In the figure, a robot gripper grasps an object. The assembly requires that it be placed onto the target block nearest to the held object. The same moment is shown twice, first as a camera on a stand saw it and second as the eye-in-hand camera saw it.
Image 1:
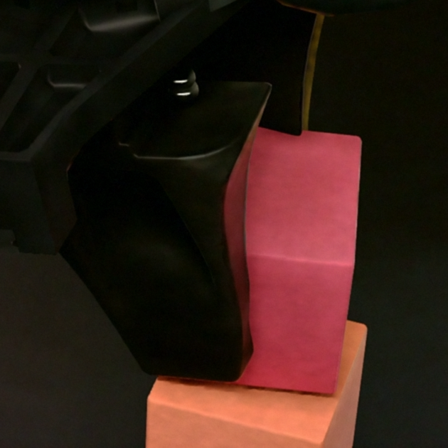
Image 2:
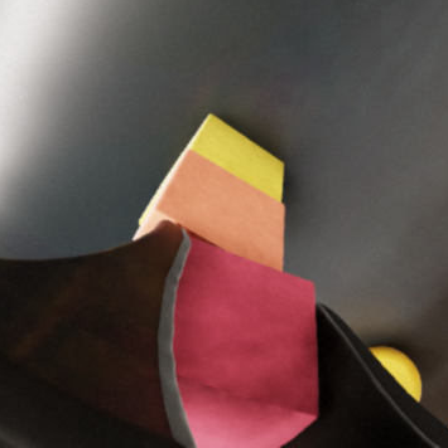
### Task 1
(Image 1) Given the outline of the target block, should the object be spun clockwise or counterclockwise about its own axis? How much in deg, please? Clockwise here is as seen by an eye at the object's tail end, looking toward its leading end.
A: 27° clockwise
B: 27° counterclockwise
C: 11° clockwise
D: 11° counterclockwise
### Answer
C
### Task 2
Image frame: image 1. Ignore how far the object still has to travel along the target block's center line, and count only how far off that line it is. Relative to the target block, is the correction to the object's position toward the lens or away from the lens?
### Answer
Toward the lens
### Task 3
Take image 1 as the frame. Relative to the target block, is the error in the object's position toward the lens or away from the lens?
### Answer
Away from the lens
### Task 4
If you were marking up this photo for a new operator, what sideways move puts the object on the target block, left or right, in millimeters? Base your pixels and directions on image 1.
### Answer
Right, 1 mm
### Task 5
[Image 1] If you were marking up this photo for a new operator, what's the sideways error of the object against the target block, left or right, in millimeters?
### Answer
Left, 1 mm
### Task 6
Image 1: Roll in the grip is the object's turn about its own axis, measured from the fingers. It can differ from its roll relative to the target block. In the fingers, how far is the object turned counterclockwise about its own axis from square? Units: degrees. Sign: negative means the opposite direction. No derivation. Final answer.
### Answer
11
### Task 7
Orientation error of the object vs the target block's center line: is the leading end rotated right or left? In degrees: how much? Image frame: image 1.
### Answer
1° right
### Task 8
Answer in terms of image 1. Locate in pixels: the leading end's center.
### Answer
(255, 321)
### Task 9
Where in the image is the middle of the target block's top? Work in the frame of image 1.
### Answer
(259, 360)
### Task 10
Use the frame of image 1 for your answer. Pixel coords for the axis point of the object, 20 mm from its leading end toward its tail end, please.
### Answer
(260, 246)
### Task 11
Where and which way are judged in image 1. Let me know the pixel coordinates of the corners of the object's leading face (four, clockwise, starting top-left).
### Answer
(179, 250), (349, 267), (336, 396), (156, 377)
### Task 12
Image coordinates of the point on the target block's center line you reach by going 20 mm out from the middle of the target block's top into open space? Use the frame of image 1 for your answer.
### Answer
(266, 285)
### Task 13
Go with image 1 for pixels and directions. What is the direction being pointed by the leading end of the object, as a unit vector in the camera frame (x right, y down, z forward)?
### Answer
[-0.06, 0.74, 0.67]
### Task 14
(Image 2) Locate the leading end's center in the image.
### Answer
(216, 304)
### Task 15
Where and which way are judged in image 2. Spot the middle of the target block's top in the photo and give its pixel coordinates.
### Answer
(185, 290)
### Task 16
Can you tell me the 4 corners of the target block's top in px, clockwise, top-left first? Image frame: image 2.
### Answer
(153, 207), (285, 281), (211, 352), (101, 294)
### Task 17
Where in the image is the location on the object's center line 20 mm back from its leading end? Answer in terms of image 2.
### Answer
(201, 368)
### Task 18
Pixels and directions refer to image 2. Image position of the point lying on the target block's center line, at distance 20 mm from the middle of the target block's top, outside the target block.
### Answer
(165, 351)
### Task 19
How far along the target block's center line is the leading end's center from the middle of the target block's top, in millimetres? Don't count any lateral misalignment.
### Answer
3 mm
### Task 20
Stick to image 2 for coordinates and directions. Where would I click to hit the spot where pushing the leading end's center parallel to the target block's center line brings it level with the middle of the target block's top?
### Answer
(218, 297)
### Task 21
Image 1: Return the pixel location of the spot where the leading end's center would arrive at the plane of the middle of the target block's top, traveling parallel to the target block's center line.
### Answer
(254, 330)
